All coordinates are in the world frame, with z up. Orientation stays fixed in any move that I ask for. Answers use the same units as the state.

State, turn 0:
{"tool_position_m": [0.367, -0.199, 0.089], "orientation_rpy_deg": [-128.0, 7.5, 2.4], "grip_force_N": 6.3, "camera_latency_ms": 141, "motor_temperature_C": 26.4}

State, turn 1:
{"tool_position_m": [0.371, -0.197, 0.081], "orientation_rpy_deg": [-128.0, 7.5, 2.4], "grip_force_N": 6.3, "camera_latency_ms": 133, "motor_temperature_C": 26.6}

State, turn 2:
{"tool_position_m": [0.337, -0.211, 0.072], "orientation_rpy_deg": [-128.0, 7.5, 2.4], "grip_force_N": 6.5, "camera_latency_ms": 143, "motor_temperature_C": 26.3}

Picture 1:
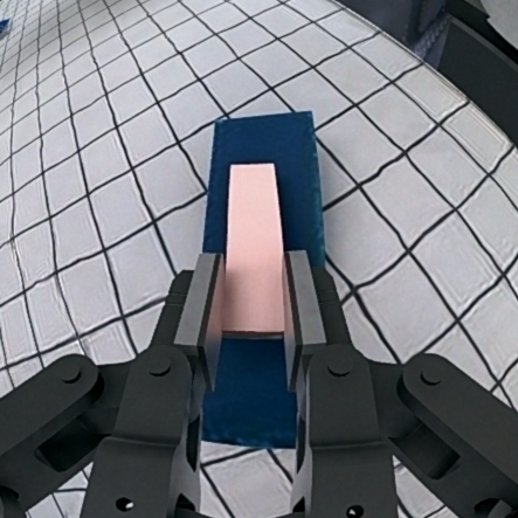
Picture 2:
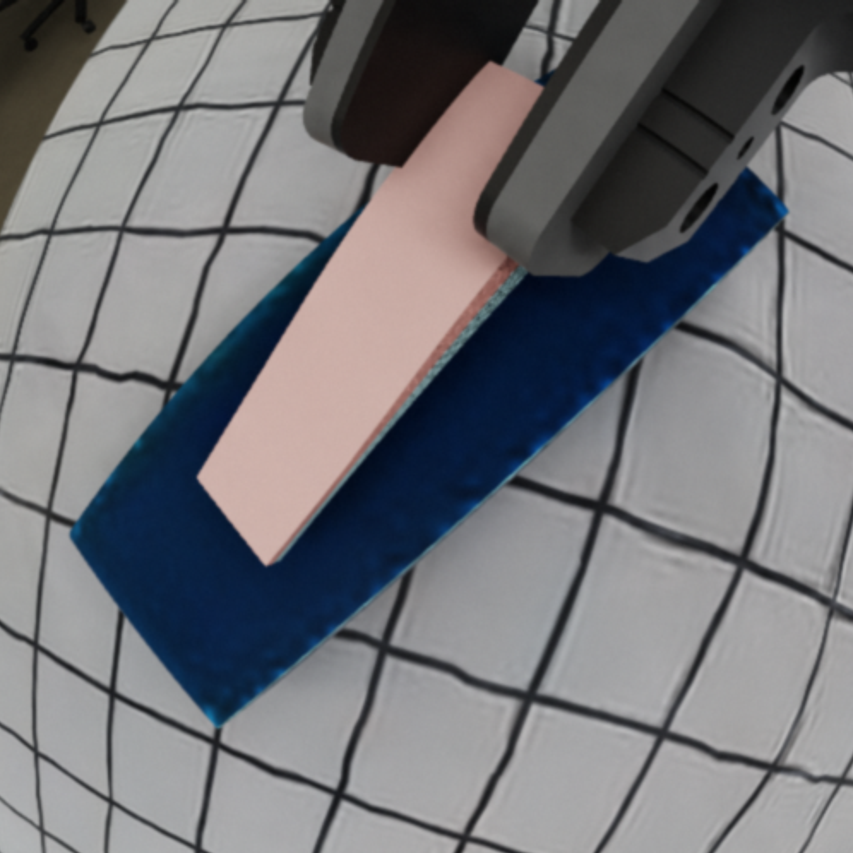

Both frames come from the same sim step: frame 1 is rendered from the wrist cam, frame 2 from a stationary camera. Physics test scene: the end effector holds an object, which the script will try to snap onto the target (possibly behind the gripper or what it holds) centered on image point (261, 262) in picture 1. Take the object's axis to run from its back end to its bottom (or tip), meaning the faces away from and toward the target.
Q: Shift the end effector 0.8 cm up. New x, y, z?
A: [0.337, -0.211, 0.080]

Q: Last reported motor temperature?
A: 26.3 C

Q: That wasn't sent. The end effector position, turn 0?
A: [0.367, -0.199, 0.089]
